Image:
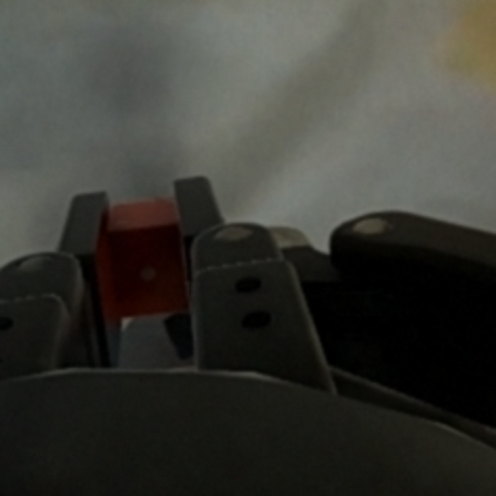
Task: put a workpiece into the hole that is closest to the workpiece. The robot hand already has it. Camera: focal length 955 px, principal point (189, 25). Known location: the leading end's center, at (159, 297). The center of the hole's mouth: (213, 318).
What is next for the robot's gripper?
Swing the workpiece's tail end 15° to the left, pivoting on its leading end. Twist it 17° anticlockwise, as seen from its tail end. Move the workpiece 7.3 mm to the right and 1.8 mm further from the camera. Then guide it straight in.
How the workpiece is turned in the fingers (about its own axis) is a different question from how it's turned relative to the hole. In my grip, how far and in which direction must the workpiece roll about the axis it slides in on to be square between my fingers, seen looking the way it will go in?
7° counterclockwise
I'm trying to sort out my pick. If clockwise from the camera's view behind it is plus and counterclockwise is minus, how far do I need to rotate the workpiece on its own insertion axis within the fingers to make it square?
-7°
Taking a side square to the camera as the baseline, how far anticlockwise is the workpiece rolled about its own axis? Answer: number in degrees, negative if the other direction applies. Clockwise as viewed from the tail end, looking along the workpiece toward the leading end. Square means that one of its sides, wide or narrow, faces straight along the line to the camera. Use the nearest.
-10
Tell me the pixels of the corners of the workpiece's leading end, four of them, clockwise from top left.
(123, 284), (206, 275), (200, 312), (109, 322)
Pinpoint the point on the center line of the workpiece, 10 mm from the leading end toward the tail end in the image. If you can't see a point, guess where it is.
(151, 245)
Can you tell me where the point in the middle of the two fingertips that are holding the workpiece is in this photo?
(147, 238)
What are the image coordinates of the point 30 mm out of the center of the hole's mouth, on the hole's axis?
(149, 177)
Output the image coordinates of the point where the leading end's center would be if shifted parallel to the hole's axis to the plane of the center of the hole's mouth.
(179, 340)
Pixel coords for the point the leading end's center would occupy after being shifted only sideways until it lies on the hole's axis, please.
(194, 275)
